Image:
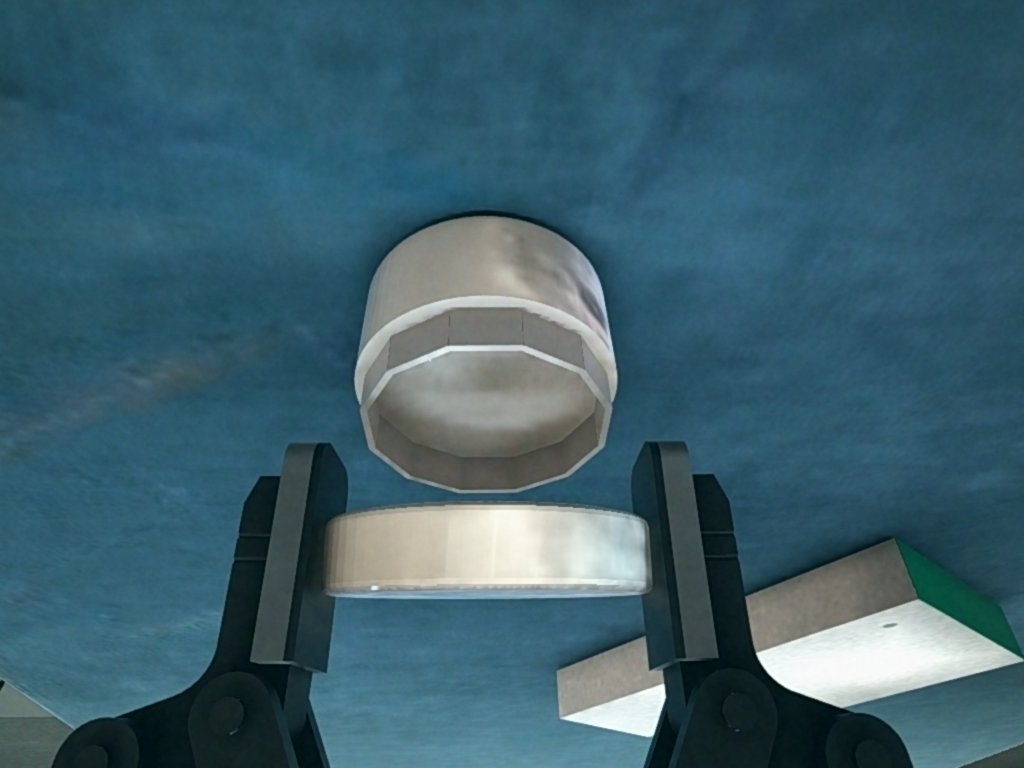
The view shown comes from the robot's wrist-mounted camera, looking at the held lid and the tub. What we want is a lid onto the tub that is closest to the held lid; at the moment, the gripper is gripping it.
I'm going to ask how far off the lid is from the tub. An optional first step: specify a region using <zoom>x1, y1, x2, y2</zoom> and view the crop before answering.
<zoom>260, 268, 760, 768</zoom>
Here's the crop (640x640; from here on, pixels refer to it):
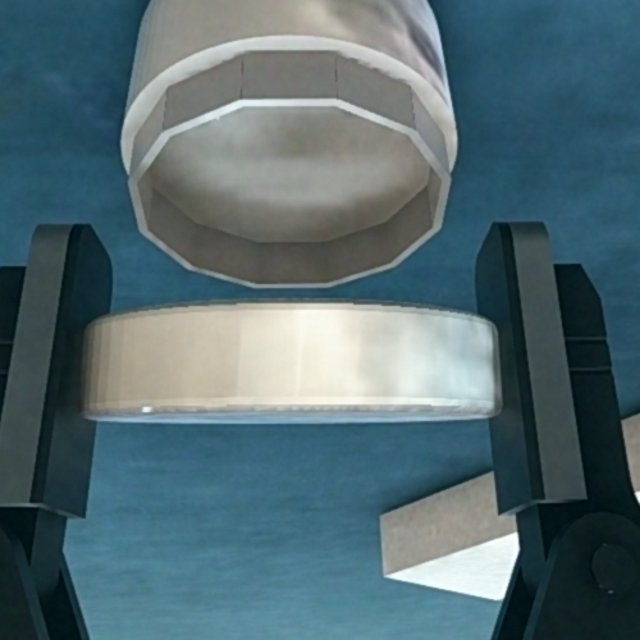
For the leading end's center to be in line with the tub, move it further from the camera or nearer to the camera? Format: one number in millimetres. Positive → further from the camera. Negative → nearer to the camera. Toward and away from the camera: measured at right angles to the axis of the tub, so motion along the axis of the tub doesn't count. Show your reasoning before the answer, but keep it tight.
Leading end at (292, 328), tub at (290, 206)
Gap along the axis ≈ 22.5 mm
Pushed straight on, it lands at (291, 203)
Its miss has a component of 2.8 px nearer to the camera
Scale that way ≈ 3.68 px/mm
Offset = 2.8 / 3.68 = 0.8 mm
So: 0.8
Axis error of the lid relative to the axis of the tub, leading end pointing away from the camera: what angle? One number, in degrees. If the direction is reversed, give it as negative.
-21
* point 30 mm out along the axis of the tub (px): (291, 379)
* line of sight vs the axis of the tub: 54°
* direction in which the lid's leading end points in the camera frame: [-0.01, -0.95, 0.32]
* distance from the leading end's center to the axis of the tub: 0.8 mm
